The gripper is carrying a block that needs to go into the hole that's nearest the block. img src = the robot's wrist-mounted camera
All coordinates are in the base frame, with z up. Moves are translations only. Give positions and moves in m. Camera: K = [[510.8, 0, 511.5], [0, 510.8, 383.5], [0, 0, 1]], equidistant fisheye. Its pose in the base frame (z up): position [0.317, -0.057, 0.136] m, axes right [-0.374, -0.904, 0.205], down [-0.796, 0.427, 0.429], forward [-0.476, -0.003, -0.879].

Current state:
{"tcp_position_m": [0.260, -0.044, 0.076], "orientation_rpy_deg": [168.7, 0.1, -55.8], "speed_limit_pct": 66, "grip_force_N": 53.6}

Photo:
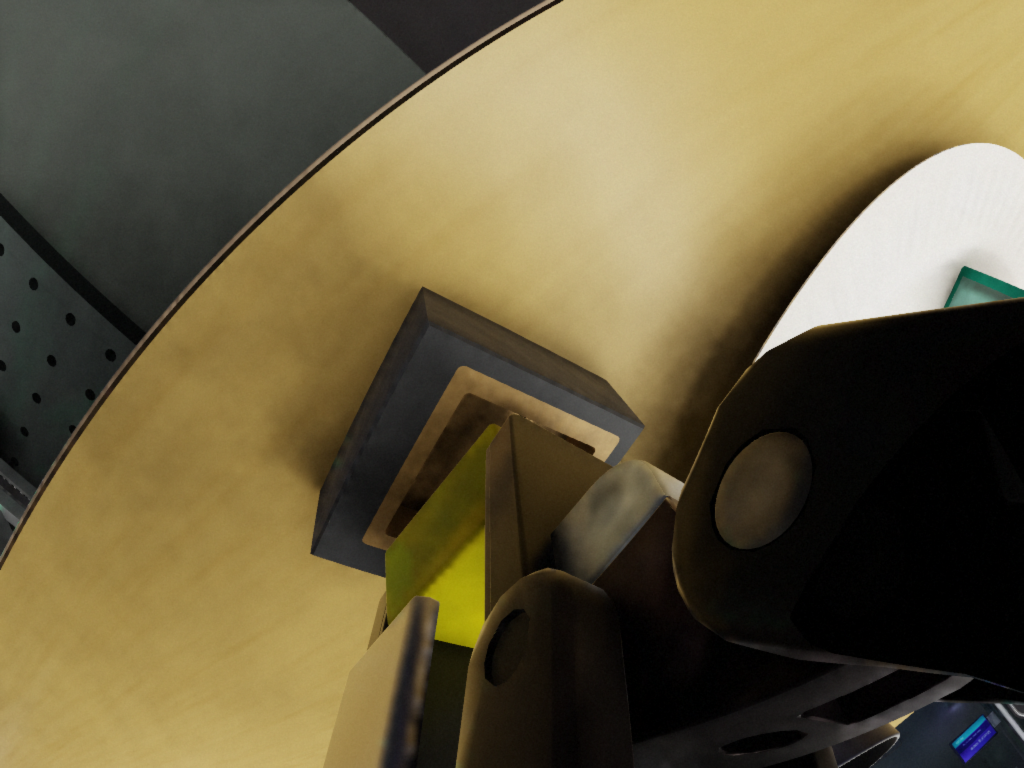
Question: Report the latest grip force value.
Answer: 53.6 N
